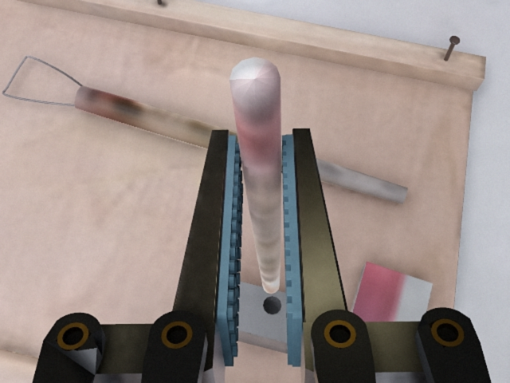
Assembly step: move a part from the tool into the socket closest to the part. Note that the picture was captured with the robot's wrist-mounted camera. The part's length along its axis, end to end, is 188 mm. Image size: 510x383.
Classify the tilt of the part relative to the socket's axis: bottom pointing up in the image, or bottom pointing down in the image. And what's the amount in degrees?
1 degree up
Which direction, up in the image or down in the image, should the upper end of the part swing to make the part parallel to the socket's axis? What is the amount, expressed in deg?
1 degree up
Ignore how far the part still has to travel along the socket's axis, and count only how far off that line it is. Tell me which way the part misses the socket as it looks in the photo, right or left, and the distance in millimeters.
Left, 2.4 millimeters
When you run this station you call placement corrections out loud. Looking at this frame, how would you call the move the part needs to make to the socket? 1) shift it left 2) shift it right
2
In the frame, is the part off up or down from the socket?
up
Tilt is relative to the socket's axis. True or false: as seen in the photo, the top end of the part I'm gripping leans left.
True
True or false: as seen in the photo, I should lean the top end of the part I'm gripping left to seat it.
False
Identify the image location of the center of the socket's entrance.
(272, 305)
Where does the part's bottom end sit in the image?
(271, 285)
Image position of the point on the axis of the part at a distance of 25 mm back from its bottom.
(270, 272)
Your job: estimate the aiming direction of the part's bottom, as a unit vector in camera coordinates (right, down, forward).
[0.04, 0.38, 0.92]
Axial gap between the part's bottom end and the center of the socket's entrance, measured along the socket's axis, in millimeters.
Unclear when looking along the axis: about 18 to 53 mm. A side view would settle it.
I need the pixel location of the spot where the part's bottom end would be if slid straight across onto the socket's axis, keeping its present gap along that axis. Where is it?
(275, 289)
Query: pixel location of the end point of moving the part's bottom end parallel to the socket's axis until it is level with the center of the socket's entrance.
(267, 301)
